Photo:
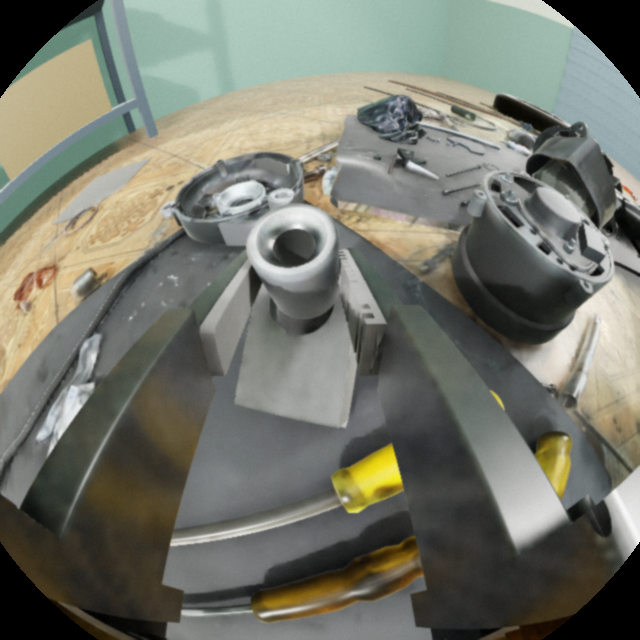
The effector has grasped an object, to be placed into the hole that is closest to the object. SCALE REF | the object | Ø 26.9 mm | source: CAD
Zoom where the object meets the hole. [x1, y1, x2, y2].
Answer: [240, 230, 390, 380]
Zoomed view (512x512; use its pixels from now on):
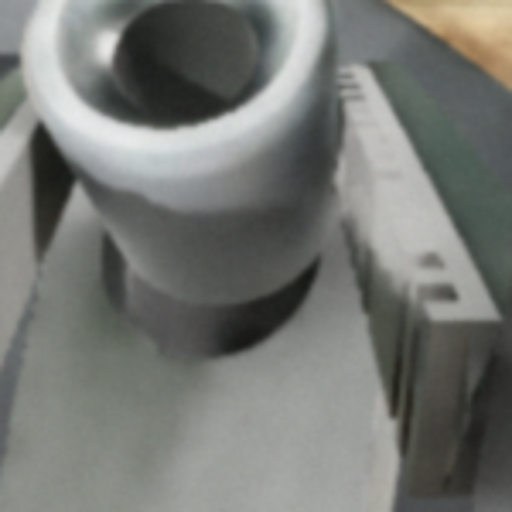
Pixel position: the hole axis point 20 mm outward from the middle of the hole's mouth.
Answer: (152, 187)
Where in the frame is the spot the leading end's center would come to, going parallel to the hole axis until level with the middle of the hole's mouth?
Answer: (242, 220)
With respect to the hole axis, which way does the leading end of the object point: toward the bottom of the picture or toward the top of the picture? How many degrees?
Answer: down, 3 deg
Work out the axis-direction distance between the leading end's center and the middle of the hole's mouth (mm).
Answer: 9.0 mm
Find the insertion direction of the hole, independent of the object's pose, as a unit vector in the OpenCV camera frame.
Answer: [0.23, 0.24, 0.94]
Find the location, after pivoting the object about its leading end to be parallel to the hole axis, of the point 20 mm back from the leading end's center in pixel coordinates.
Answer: (164, 121)
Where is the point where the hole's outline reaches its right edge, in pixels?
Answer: (322, 236)
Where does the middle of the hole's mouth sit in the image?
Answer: (207, 244)
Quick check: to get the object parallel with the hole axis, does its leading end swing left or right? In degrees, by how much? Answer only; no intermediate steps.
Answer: right, 10 deg
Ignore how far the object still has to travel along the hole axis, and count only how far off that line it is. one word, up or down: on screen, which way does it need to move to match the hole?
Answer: down
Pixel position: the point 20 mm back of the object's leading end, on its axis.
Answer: (198, 108)
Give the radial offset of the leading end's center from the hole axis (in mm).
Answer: 5.3 mm
